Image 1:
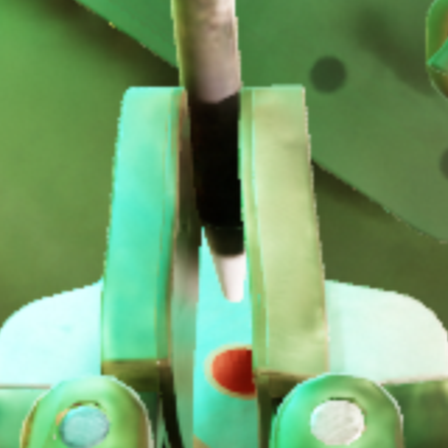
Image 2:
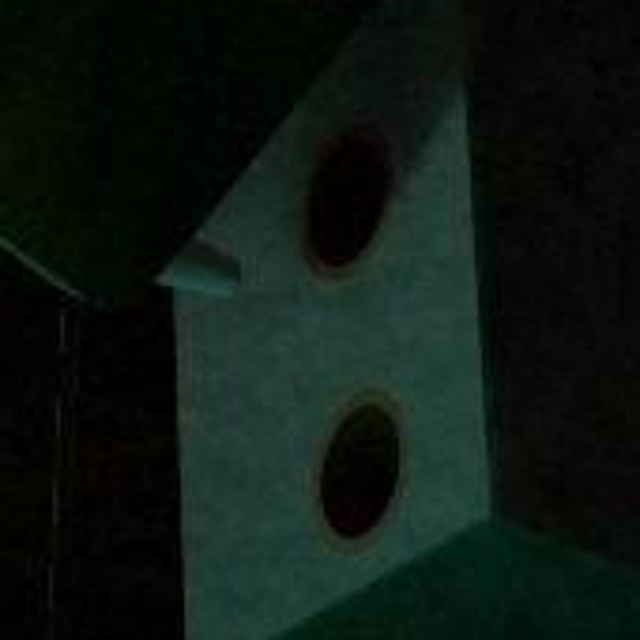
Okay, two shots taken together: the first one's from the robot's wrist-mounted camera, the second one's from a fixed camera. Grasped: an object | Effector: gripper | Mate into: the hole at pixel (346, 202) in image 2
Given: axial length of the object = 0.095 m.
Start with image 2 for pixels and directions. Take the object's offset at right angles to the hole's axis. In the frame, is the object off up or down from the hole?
down
